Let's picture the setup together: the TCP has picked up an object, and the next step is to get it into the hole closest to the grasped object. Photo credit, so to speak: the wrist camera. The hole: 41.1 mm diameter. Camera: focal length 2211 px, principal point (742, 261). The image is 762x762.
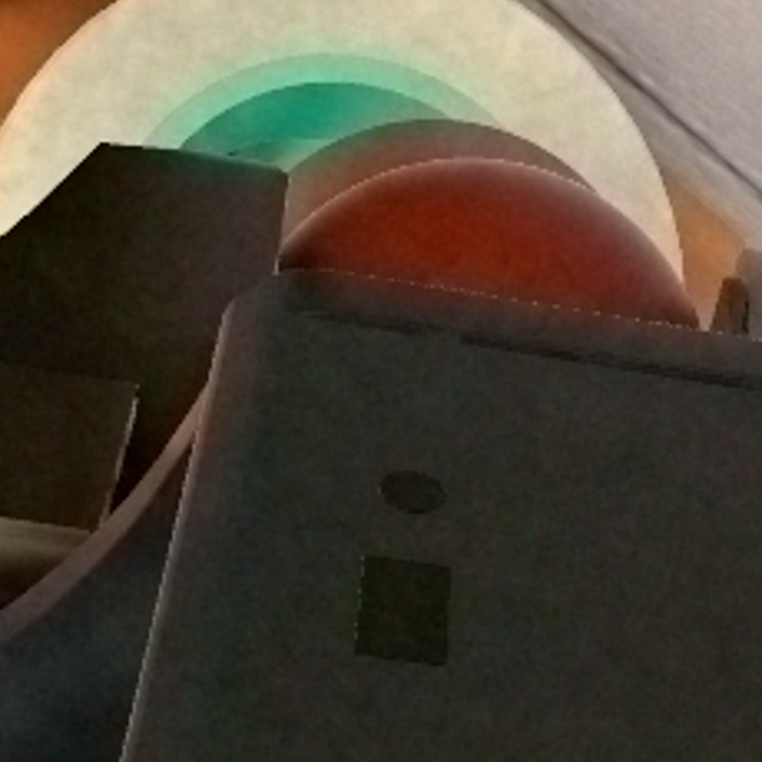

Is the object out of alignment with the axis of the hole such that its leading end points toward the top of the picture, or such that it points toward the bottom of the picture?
Up
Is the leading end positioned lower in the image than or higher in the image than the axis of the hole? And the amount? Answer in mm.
Lower, 9 mm
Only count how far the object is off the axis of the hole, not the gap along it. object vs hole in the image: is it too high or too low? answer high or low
low
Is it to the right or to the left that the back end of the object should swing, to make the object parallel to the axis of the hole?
Right
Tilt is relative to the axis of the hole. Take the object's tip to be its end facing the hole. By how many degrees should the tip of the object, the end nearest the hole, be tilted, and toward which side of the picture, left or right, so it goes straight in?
8° to the left
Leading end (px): (433, 337)
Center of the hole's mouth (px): (342, 283)
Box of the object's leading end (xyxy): [209, 119, 649, 554]
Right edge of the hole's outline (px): (546, 295)
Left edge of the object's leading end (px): (209, 323)
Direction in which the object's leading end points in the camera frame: [-0.18, -0.04, 0.98]
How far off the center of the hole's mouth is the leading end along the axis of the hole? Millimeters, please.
Hard to tell when looking along the axis: about 18 to 41 mm. A side view would help.
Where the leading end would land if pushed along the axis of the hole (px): (390, 375)
